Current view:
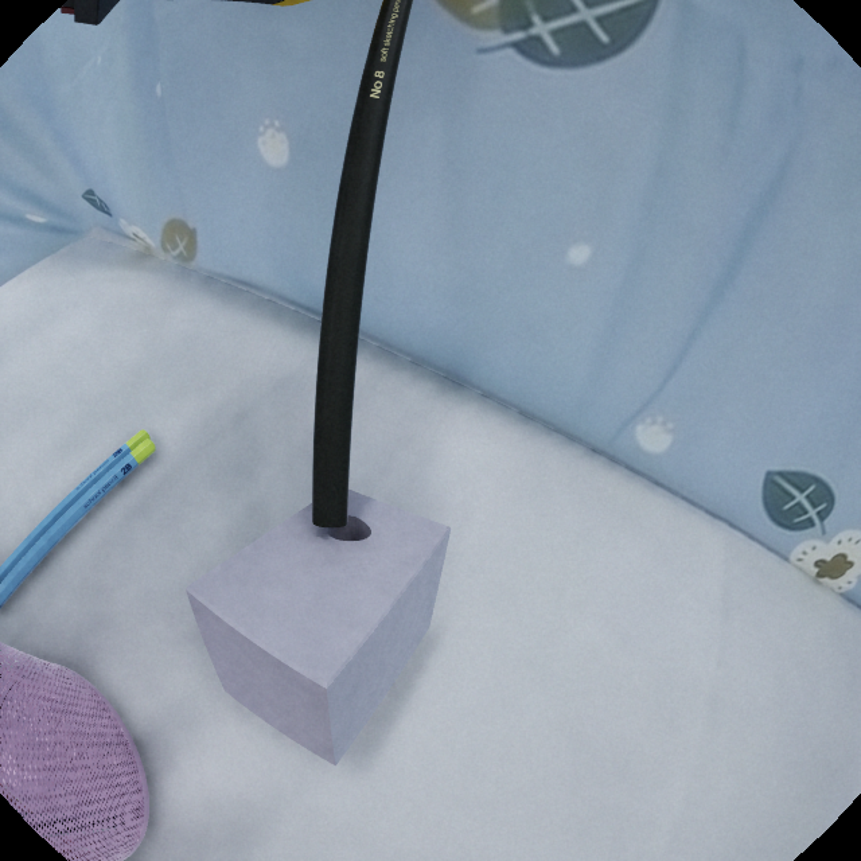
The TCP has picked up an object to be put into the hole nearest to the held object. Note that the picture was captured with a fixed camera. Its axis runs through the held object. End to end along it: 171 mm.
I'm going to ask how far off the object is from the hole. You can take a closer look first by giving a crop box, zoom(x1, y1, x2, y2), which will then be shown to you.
zoom(200, 420, 390, 610)
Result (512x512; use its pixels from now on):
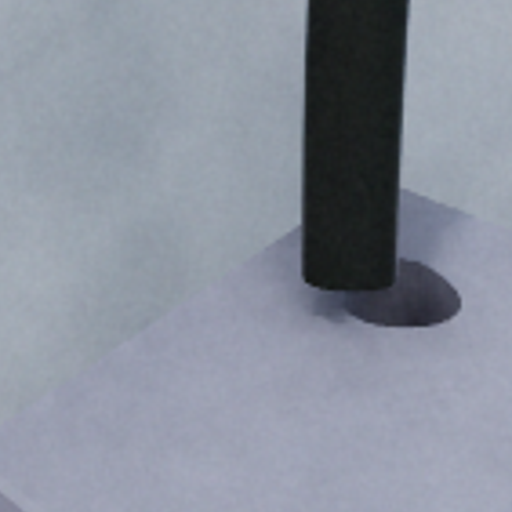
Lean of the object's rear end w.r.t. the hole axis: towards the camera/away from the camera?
away
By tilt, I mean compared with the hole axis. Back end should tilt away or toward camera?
toward
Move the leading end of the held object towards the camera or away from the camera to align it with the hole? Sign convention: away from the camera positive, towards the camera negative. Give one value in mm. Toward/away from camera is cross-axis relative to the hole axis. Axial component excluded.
2
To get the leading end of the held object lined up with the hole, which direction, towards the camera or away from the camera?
away
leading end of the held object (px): [349, 272]
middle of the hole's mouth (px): [401, 294]
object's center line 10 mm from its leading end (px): [351, 147]
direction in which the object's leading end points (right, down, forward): [-0.10, 0.98, 0.19]
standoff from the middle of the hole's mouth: 3 mm
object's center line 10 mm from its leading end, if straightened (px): [351, 157]
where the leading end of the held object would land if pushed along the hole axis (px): [348, 307]
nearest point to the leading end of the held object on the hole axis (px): [402, 259]
